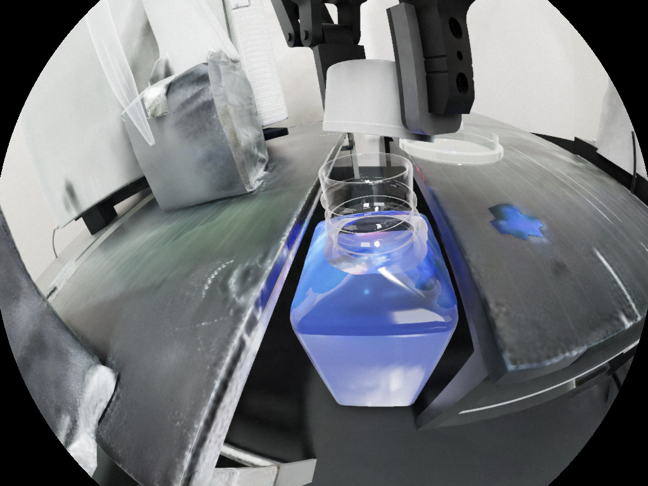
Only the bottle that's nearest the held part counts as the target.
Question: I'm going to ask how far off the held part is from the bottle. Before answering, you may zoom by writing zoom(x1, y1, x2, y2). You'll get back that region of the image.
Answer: zoom(240, 40, 460, 260)
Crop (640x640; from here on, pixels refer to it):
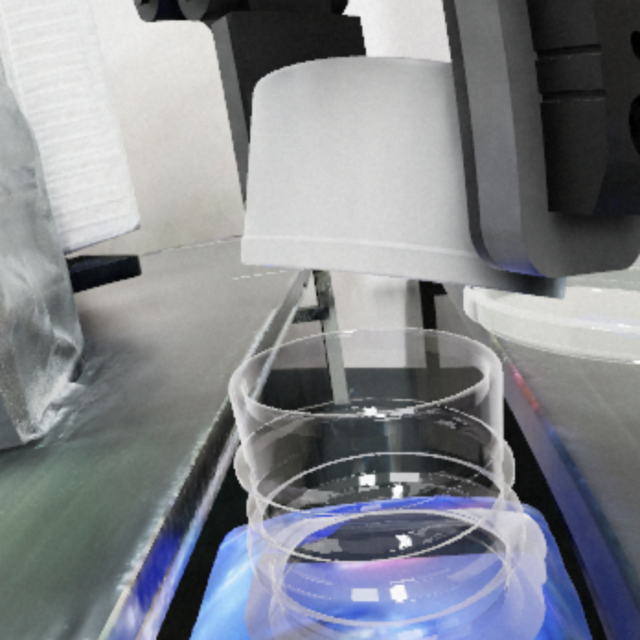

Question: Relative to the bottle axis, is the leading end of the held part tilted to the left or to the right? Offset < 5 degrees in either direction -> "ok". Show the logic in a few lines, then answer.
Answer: Leading end at (403, 274)
20 mm back along its center line: (412, 123)
If it were straight, that would be at (381, 120)
The difference has a component of 31.8 px to the right
At about 8.19 px/mm, that's 31.8 / 8.19 = 3.9 mm
Its top leans asin(3.9 / 20) = 11° that way, so its leading end points to the left
So: Left

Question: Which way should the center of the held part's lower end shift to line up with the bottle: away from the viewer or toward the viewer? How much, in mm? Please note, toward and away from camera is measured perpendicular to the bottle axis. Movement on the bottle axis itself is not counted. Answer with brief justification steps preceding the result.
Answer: Leading end at (403, 274), bottle at (363, 361)
Gap along the axis ≈ 8.8 mm
Pushed straight on, it lands at (410, 339)
Its miss has a component of 18.4 px away from the viewer
Scale that way ≈ 2.27 px/mm
Offset = 18.4 / 2.27 = 8.1 mm
So: 8.1 mm toward

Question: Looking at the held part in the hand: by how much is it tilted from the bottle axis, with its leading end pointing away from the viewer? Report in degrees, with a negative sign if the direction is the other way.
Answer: -9

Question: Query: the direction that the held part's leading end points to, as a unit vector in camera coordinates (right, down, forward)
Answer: [-0.03, 0.87, 0.49]

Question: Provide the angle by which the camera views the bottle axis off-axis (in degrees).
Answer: 72

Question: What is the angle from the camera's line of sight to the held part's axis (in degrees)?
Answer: 89
